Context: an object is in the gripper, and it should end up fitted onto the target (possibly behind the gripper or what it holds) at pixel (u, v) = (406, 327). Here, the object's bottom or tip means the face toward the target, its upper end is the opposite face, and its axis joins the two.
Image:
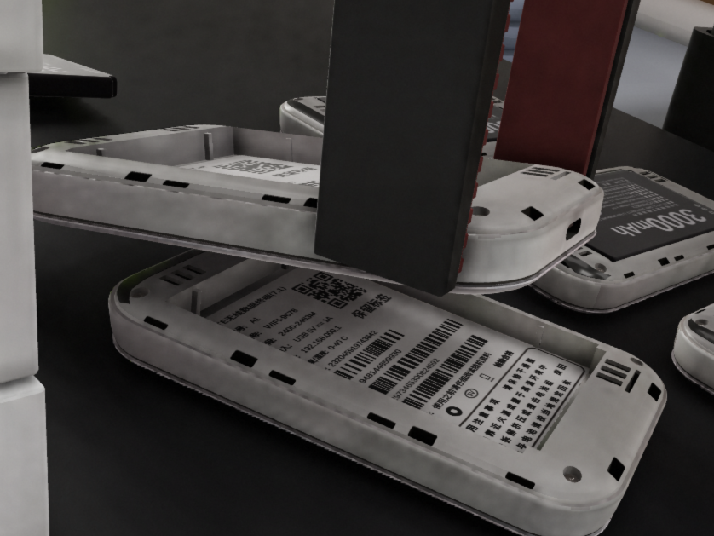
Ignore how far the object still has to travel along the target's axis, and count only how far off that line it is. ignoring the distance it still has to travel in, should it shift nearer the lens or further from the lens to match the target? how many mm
nearer the lens, 11 mm
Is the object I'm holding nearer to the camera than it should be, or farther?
It's farther than it should be.
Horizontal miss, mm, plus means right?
-21 mm
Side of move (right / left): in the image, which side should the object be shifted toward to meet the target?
Right
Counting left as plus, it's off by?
21 mm
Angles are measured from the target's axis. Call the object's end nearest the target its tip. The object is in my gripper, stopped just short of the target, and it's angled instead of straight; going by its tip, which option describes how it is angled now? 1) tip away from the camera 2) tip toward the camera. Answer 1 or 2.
2
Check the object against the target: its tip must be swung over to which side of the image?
Left
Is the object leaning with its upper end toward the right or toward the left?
Its upper end is leaning toward the left.
